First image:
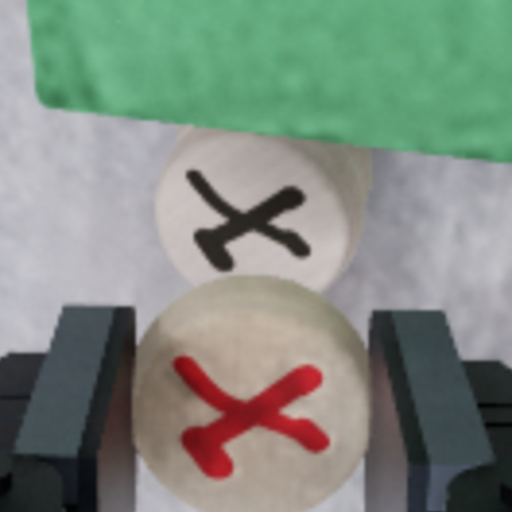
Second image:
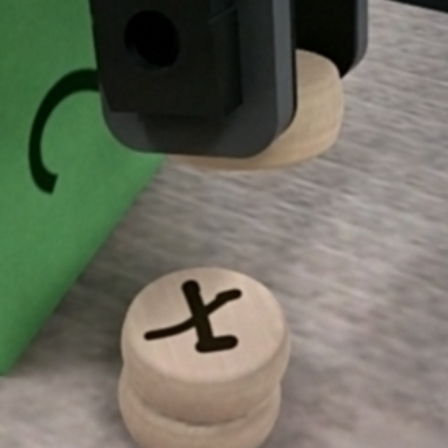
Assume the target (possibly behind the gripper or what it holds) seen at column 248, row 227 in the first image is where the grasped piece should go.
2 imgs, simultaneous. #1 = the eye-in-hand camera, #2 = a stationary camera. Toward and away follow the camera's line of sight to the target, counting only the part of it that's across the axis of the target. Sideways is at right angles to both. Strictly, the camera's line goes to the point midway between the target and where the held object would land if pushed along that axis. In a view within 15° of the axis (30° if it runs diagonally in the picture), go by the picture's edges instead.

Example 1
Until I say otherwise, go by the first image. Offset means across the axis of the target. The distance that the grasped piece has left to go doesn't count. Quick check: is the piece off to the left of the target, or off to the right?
It's off to the right.
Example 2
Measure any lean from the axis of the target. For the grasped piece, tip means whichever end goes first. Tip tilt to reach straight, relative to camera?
14° toward the camera.
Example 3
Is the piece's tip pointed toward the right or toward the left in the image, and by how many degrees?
Toward the left, 10°
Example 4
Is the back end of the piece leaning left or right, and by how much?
Right, 10°
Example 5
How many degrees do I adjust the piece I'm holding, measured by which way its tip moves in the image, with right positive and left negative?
10°
